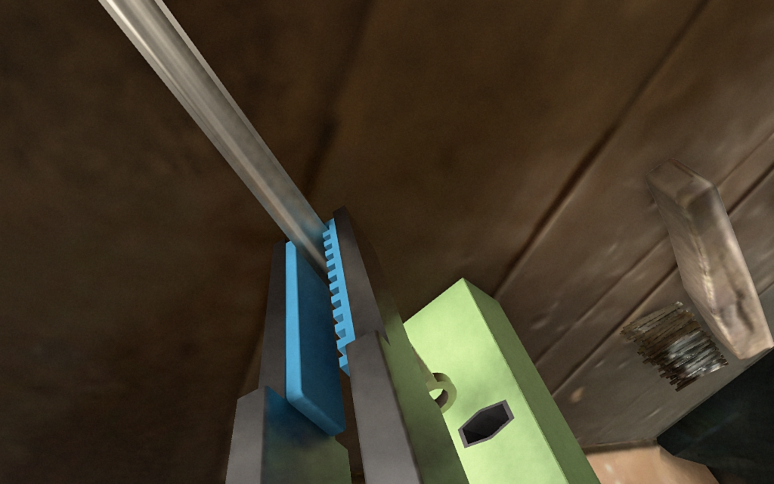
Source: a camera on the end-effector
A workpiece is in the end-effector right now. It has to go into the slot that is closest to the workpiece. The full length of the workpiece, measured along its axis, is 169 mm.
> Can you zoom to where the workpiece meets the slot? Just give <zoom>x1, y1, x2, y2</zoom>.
<zoom>430, 354, 560, 484</zoom>
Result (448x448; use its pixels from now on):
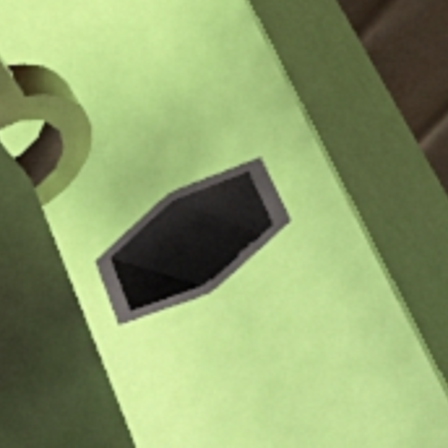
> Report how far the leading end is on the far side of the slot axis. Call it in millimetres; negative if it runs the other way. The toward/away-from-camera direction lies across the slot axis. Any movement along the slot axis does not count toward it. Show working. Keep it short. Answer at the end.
Leading end at (39, 186), slot at (189, 241)
Gap along the axis ≈ 17.0 mm
Pushed straight in, it lands at (129, 217)
Its miss has a component of 63.8 px to the far side
Scale that way ≈ 8.06 px/mm
Offset = 63.8 / 8.06 = 7.9 mm
So: 7.9
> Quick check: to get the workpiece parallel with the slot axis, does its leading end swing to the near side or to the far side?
near side
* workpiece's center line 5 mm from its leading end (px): (20, 161)
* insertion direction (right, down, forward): [0.66, 0.44, 0.61]
